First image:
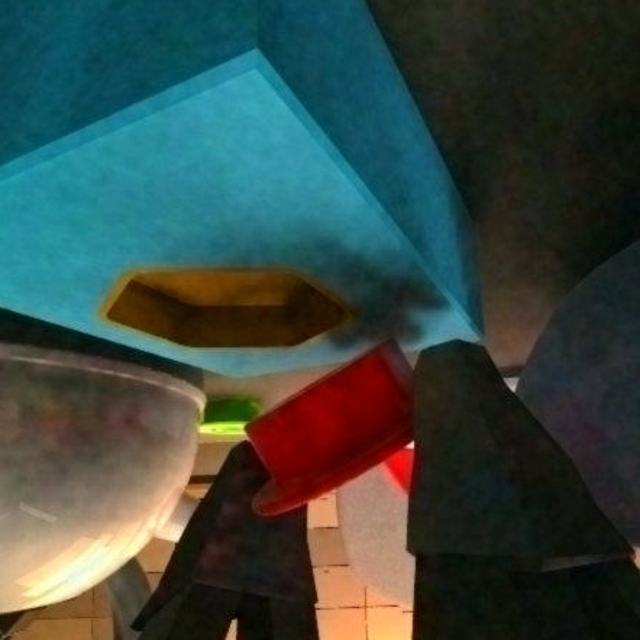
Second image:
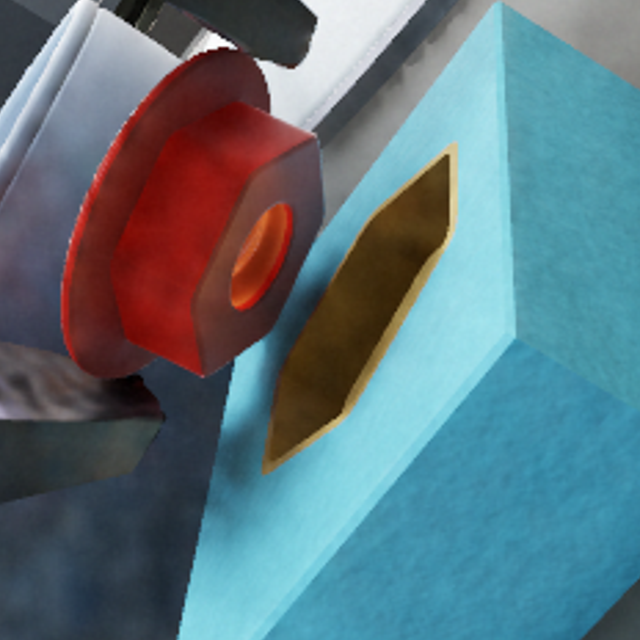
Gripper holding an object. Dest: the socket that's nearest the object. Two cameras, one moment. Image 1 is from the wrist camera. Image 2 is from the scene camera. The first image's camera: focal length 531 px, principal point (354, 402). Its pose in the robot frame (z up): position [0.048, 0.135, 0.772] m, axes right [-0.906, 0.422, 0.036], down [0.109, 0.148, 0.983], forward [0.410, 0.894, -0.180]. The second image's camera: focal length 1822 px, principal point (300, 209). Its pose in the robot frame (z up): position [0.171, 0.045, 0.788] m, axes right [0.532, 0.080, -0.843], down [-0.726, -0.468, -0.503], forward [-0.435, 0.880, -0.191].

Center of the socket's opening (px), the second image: (359, 307)
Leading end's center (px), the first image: (319, 380)
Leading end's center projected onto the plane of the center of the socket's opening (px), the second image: (327, 294)
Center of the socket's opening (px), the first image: (231, 317)
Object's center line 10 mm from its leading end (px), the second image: (182, 219)
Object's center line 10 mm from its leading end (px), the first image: (352, 435)
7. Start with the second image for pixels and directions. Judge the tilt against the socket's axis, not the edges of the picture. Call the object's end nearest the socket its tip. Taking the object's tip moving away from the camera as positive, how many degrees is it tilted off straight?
-32°
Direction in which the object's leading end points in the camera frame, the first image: [-0.51, -0.86, -0.09]
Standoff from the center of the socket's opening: 7.7 mm
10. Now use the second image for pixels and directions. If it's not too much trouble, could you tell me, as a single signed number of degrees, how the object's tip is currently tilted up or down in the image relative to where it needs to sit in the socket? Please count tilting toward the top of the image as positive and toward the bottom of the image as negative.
+5°
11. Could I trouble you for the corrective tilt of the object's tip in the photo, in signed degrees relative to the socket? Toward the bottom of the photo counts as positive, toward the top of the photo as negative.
+5°
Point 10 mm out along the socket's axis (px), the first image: (231, 386)
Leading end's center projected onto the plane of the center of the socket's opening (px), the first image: (318, 331)
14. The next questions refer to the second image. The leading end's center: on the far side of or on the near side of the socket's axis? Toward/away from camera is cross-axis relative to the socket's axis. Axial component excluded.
Far side
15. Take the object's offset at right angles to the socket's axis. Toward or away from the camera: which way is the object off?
Away from the camera
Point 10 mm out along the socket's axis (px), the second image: (269, 254)
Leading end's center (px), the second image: (263, 257)
